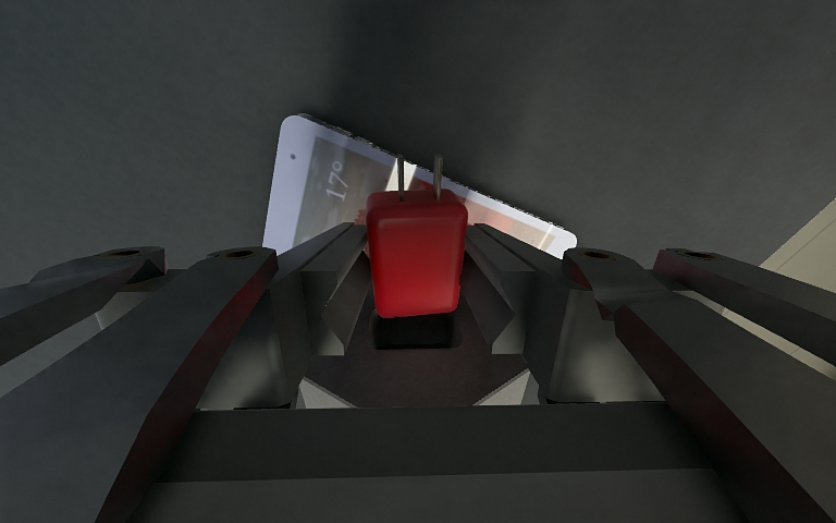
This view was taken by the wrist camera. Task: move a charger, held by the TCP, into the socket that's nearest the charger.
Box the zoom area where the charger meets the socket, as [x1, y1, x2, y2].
[300, 110, 570, 380]
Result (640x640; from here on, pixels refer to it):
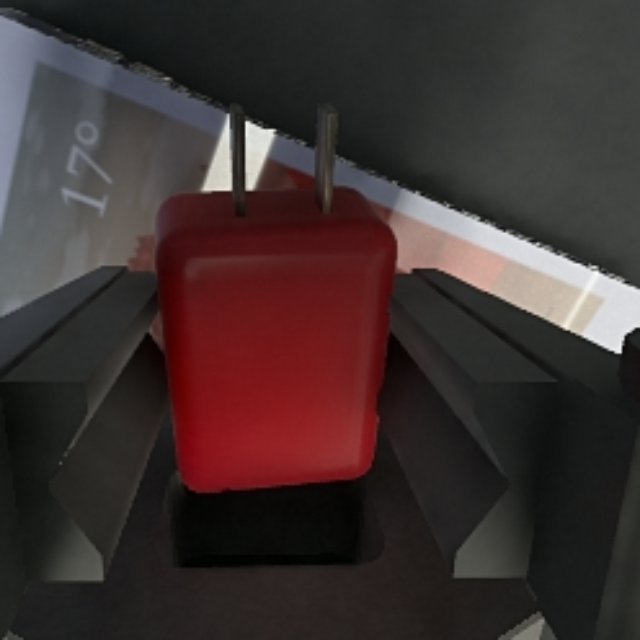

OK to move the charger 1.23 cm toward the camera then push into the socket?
No. Tilt the charger's tail end 7° away from the camera, pivoting on its leading end. Twist it 6° clockwise, as seen from its tail end. Then make that move, and push it straight in.

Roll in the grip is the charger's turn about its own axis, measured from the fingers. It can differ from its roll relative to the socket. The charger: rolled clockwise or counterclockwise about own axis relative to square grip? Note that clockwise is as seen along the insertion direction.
Counterclockwise

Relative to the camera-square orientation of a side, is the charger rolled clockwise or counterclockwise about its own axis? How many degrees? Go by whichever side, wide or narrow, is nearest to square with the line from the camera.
Counterclockwise, 7°
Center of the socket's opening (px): (269, 510)
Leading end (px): (271, 452)
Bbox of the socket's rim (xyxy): [149, 464, 390, 568]
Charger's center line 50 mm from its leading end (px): (269, 202)
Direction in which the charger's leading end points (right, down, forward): [0.00, 0.83, 0.56]
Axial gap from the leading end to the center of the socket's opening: 0.38 cm
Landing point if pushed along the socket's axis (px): (271, 468)
